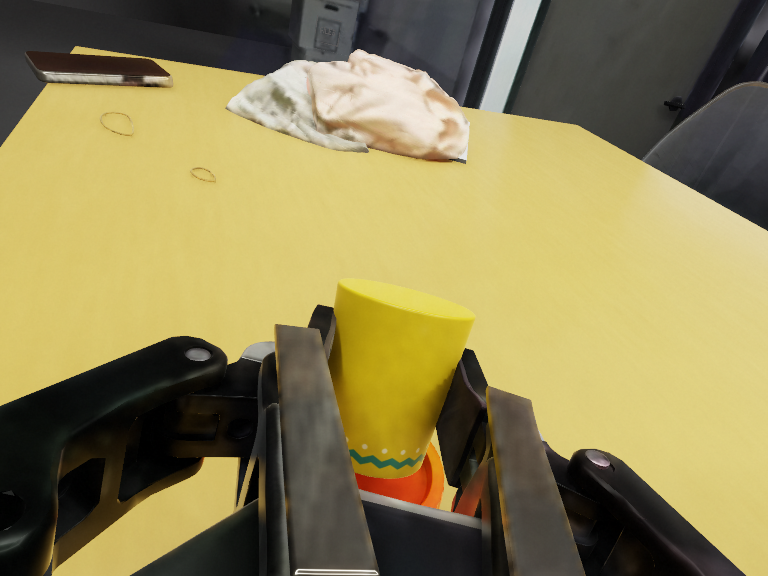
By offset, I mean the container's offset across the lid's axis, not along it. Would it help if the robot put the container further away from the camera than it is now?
Yes

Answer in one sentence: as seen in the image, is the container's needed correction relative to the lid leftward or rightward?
Its needed correction is rightward.

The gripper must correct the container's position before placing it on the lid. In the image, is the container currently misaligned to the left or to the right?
To the left

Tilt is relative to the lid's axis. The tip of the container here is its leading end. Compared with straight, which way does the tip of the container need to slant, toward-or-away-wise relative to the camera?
Away from the camera

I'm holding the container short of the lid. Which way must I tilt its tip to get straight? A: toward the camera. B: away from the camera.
B

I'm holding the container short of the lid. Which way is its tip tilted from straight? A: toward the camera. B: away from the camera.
A
